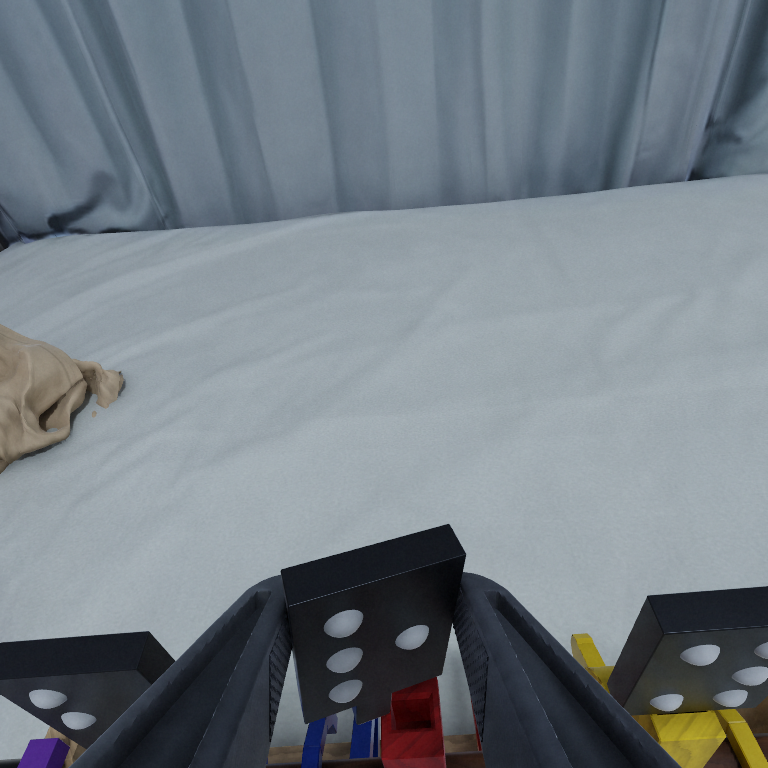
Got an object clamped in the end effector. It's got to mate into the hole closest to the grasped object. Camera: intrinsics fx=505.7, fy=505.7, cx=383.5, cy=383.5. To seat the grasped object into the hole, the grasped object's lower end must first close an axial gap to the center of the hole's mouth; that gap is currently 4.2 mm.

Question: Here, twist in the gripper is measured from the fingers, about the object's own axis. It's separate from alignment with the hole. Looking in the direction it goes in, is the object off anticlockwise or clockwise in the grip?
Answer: anticlockwise
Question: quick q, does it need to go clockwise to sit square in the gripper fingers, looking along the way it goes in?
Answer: yes
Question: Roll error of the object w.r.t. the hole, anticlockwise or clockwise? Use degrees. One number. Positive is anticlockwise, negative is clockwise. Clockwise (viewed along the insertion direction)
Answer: 18
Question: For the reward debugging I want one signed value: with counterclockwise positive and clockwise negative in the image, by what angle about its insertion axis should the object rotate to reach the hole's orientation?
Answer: -18°
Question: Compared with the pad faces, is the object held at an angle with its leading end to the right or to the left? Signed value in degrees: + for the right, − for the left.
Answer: 0
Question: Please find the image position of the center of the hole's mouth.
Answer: [410, 712]
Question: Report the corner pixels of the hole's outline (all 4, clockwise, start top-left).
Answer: [388, 697], [430, 694], [433, 728], [389, 730]
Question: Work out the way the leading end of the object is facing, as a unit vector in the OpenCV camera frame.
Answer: [-0.03, 0.81, 0.58]
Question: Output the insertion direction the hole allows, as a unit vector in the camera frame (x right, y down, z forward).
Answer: [0.11, 0.80, 0.59]
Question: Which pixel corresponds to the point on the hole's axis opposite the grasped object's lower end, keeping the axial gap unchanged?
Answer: [408, 704]
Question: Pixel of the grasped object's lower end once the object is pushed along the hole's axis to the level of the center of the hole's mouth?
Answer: [372, 720]
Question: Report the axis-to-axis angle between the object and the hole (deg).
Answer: 8 degrees
